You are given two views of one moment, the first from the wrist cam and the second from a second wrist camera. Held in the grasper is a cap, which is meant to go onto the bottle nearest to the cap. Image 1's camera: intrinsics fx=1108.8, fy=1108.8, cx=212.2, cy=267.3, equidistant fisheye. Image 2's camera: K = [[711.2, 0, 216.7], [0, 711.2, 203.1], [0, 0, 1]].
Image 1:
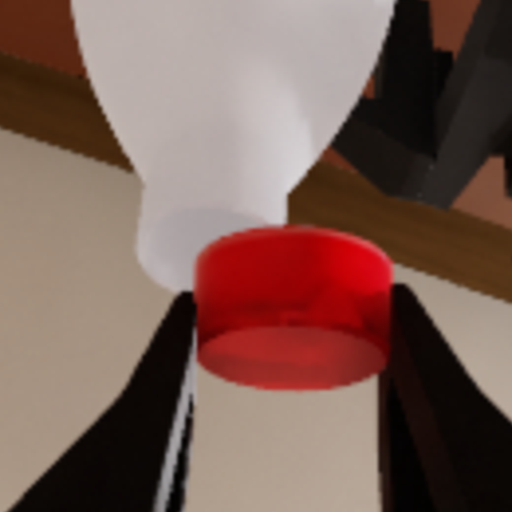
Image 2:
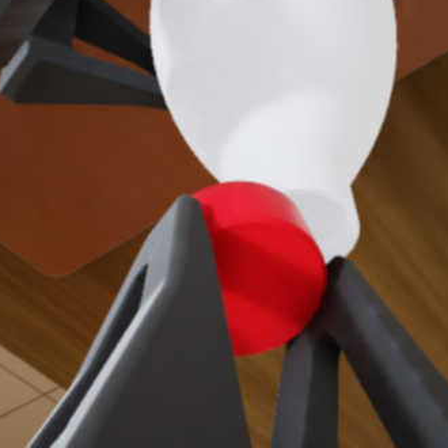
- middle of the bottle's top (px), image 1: x=210, y=253
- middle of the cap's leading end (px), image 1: x=293, y=269
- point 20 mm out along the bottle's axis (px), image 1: x=202, y=352
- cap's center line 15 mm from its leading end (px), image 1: x=291, y=358
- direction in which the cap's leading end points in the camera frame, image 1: [0.05, -0.91, 0.42]
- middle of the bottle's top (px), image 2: x=301, y=233
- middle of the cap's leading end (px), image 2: x=233, y=250
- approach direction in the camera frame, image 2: [-0.01, -0.63, 0.77]
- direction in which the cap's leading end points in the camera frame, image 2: [-0.14, -0.44, 0.89]
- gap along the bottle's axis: 7 mm
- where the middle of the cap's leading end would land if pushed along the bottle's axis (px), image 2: x=232, y=227
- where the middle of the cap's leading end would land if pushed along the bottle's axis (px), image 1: x=294, y=235
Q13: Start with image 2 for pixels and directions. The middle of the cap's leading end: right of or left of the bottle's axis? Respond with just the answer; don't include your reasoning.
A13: left
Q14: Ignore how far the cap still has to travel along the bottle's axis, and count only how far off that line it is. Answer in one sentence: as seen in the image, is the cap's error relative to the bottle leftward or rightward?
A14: Its error is leftward.
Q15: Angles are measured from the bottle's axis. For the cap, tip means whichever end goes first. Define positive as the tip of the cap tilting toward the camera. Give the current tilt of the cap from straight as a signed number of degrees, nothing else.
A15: -12
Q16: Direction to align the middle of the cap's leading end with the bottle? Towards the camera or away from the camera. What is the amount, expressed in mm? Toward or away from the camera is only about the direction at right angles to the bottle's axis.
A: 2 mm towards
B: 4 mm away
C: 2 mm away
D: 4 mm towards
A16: B
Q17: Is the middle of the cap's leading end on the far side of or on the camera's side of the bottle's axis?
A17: camera's side
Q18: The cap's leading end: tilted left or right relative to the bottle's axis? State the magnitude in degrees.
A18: left, 9°
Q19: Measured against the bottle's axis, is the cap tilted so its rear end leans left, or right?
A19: right
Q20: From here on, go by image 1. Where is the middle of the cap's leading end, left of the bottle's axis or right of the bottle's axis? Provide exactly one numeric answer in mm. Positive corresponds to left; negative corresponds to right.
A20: -14
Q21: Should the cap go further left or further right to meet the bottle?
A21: left
